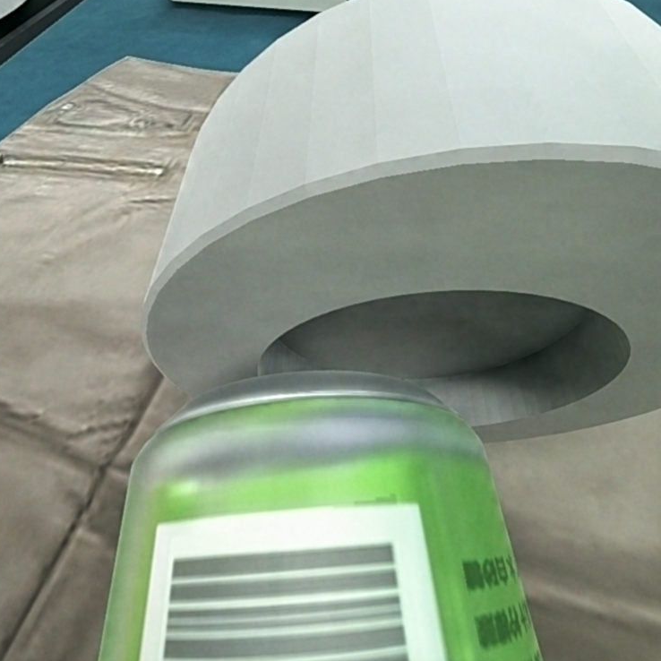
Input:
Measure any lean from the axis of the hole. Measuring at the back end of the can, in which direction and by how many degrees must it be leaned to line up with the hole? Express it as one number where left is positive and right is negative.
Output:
+6°
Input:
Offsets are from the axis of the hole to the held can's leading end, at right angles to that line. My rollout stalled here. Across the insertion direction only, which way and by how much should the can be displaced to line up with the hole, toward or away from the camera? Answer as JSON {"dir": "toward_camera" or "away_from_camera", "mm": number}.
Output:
{"dir": "toward_camera", "mm": 4.6}
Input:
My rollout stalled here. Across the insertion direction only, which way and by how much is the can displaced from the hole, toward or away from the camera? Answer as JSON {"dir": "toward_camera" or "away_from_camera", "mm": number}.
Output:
{"dir": "away_from_camera", "mm": 4.6}
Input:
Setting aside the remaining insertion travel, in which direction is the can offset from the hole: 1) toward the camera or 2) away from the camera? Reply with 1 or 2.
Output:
2
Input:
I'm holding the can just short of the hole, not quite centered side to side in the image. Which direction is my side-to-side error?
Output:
Leftward.
